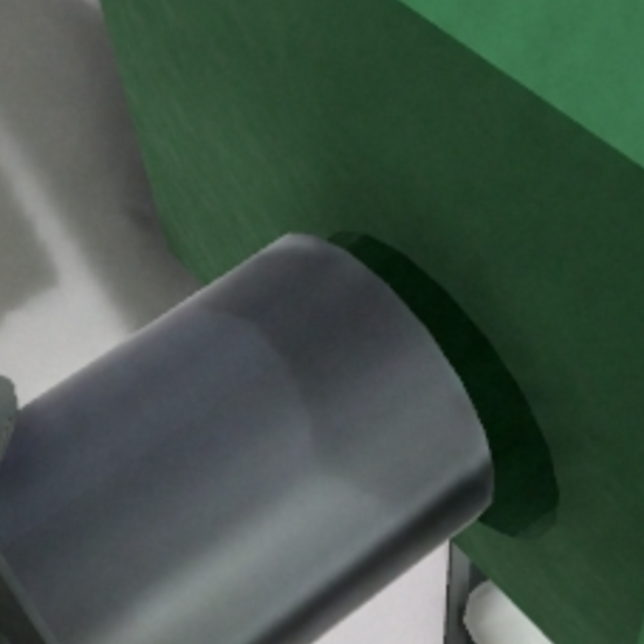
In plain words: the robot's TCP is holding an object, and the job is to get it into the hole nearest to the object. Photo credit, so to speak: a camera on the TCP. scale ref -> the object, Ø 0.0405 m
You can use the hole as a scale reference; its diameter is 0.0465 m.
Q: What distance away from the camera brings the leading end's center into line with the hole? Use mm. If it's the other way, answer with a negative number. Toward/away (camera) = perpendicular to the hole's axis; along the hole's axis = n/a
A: 9
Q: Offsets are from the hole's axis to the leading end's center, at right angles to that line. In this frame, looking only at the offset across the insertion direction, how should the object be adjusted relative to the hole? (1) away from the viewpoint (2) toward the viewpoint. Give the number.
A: 1
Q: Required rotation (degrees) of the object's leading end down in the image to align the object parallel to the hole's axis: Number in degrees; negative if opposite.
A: 1
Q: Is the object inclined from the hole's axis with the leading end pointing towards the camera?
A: No
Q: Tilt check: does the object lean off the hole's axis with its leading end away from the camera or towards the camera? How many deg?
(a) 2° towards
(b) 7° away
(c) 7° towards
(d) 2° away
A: d
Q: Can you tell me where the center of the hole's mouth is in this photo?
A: (427, 388)
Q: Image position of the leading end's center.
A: (372, 379)
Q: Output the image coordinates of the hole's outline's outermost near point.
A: (493, 346)
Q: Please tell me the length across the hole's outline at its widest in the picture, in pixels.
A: 367 px
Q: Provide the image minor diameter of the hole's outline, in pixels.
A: 134 px
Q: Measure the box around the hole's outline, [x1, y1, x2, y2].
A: [315, 231, 559, 538]
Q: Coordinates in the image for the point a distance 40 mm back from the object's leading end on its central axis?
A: (101, 572)
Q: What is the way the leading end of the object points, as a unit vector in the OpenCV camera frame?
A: [0.80, -0.54, 0.26]
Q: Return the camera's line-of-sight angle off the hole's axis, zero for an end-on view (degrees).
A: 69°
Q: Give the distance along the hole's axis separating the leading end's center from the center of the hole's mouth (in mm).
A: 9 mm
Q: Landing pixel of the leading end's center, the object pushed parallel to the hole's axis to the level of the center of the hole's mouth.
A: (427, 341)
